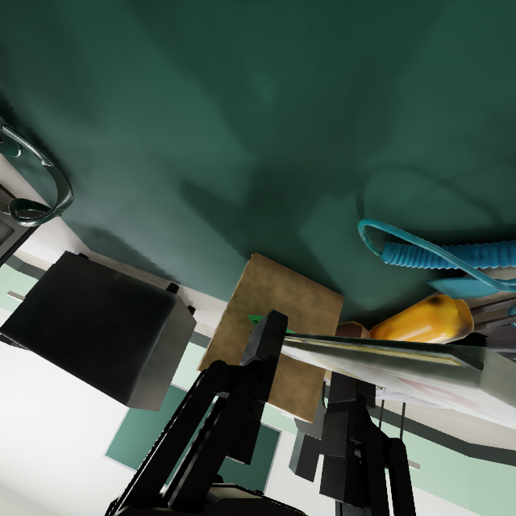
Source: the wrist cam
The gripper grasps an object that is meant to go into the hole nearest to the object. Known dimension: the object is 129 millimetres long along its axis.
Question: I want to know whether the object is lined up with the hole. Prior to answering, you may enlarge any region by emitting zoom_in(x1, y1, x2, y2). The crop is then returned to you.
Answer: zoom_in(180, 170, 420, 410)
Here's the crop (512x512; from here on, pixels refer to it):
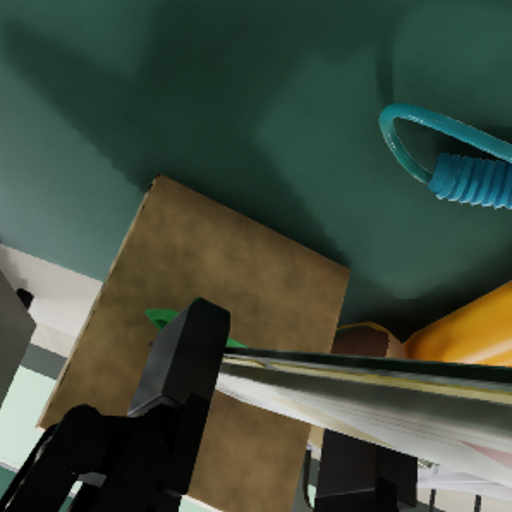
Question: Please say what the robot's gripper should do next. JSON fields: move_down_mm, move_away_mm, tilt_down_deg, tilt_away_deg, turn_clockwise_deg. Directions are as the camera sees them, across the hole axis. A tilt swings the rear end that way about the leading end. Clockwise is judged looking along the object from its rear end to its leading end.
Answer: {"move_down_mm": -7.0, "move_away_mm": 5.0, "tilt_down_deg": -8, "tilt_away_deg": 6, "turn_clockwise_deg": 0}
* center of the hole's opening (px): (200, 337)
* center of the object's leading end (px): (198, 367)
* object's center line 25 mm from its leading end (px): (229, 374)
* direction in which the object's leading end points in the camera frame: [-0.23, 0.23, 0.94]
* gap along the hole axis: 2 mm
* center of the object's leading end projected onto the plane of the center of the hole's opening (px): (195, 368)
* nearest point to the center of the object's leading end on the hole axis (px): (203, 336)
